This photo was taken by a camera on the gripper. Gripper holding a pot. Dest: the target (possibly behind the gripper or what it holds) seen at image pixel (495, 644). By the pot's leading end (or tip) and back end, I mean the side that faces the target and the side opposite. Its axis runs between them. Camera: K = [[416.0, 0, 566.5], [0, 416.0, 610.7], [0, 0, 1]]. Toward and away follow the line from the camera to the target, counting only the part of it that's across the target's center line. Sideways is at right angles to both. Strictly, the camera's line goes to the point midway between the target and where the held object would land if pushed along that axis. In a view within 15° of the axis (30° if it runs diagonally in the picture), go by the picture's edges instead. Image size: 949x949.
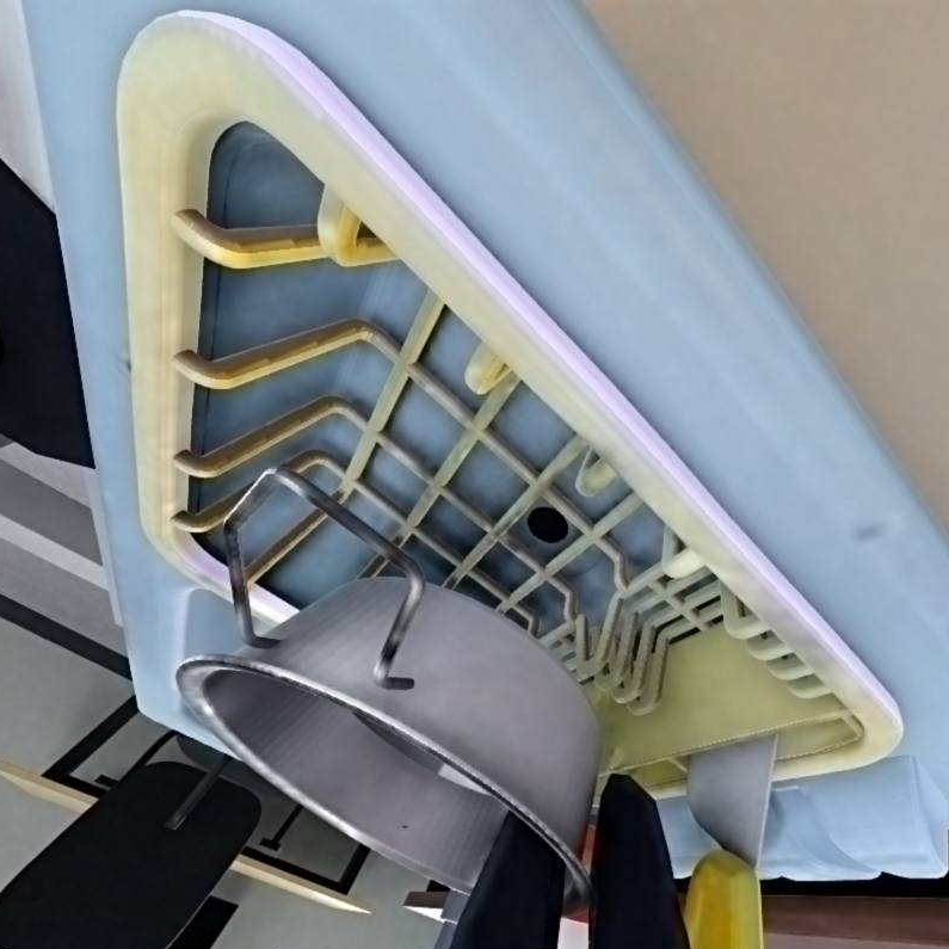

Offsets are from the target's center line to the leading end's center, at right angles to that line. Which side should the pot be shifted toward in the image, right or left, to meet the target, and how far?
Right, 2.2 mm
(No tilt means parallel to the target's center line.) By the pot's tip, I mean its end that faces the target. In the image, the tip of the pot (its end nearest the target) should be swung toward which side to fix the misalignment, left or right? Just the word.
left
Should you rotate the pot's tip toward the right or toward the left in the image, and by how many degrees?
Toward the left, 7°
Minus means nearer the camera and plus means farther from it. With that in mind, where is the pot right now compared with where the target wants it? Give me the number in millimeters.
+13.5 mm
